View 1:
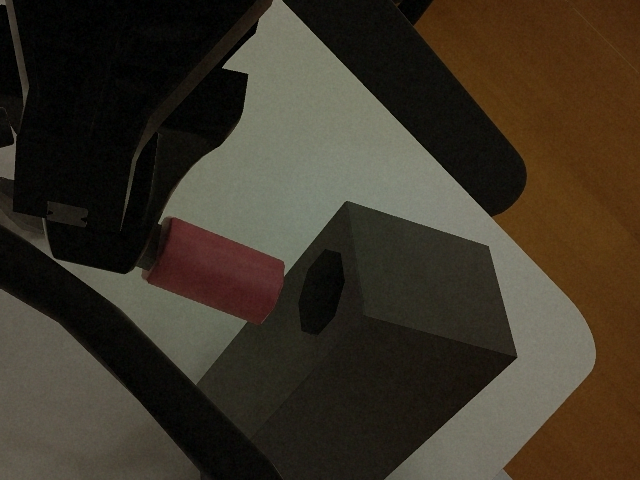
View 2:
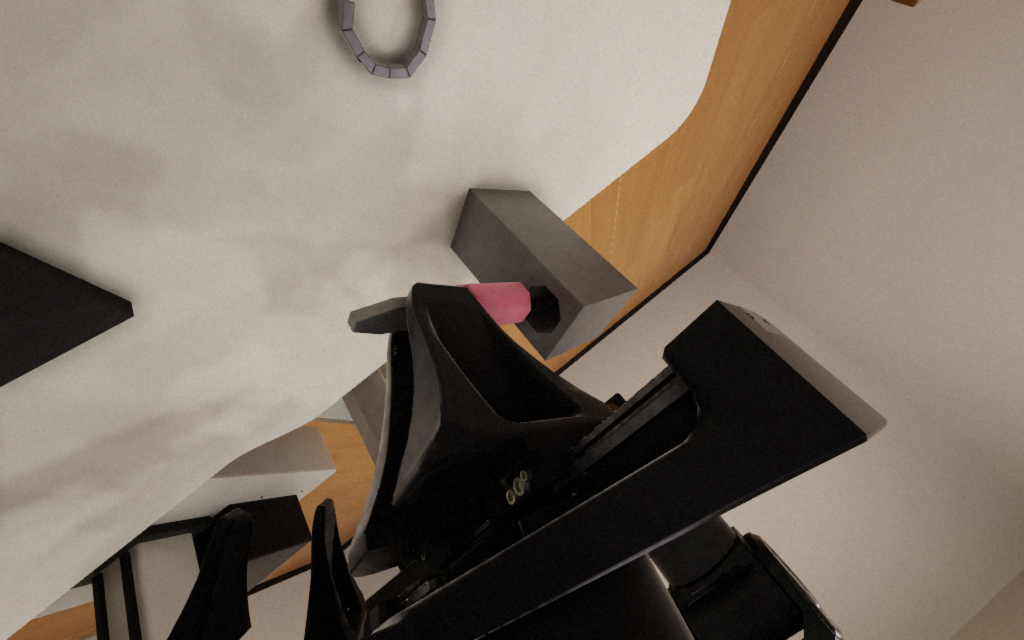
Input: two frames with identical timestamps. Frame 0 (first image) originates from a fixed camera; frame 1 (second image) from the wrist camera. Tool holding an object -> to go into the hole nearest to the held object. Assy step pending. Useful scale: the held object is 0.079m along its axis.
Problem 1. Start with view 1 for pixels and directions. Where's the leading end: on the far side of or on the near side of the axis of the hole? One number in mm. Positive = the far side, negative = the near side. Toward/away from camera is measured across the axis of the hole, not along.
6.4
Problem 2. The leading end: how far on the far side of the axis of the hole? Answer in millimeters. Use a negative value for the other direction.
6.4
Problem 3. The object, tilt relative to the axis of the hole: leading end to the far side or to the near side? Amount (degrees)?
near side, 7°
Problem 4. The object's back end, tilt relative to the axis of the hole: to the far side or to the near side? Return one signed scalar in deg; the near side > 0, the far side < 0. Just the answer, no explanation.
-7
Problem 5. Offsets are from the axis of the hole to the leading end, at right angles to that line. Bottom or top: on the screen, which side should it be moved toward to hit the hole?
top
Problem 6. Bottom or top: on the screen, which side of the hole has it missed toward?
bottom
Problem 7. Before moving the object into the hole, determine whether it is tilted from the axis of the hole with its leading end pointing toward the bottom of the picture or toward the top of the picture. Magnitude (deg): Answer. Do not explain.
down, 6°
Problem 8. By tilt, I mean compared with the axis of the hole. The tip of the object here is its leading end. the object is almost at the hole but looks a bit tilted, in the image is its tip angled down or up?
its tip is angled down.
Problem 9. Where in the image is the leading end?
[269, 292]
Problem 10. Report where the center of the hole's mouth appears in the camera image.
[320, 292]
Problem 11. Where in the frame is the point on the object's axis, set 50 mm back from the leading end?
[102, 227]
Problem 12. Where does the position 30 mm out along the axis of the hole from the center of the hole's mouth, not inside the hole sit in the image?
[224, 265]
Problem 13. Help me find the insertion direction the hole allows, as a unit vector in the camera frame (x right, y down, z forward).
[0.86, 0.26, 0.44]
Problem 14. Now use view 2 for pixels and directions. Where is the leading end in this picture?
[516, 302]
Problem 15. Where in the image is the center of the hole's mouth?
[540, 309]
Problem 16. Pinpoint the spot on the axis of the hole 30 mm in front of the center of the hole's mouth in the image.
[496, 323]
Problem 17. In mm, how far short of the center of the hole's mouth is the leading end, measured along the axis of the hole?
12.0 mm
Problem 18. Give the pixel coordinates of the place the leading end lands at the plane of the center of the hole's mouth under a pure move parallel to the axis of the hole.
[533, 297]
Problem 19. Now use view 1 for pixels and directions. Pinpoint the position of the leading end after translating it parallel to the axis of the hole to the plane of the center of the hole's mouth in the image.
[307, 302]
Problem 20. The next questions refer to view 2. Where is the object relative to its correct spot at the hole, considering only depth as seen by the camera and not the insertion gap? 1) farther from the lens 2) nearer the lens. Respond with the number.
1
